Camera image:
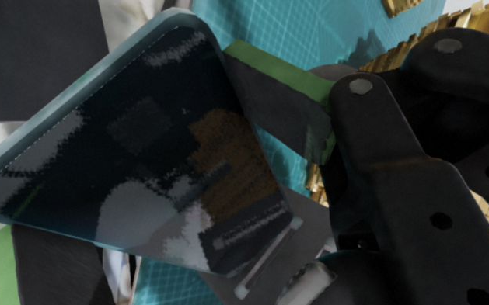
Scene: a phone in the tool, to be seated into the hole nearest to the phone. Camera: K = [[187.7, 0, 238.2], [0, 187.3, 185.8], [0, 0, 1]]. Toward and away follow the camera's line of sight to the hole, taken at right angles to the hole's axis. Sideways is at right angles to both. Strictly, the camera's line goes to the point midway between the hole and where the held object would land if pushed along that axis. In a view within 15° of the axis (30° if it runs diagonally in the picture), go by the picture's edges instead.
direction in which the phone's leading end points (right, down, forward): [0.39, 0.49, 0.78]
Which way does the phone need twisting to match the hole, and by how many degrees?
Counterclockwise, 11°
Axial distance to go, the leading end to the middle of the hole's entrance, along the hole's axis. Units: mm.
Hard to tell at this size: about 13 to 35 mm. A closer look would settle it.
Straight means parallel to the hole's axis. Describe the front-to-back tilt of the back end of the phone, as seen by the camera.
Leaning toward the camera
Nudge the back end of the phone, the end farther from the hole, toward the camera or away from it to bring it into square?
Away from it
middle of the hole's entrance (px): [270, 253]
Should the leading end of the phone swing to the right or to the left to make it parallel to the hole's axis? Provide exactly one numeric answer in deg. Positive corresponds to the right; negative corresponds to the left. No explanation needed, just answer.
-8
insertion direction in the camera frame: [0.29, 0.60, 0.75]
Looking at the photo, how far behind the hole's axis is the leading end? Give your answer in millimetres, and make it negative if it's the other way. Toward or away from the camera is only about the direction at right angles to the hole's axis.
2.6
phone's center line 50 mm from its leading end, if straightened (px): [248, 220]
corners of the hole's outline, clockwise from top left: [290, 221], [298, 226], [247, 291], [240, 284]
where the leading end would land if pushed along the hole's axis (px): [266, 253]
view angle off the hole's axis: 20 degrees
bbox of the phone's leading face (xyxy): [232, 216, 291, 275]
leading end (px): [261, 245]
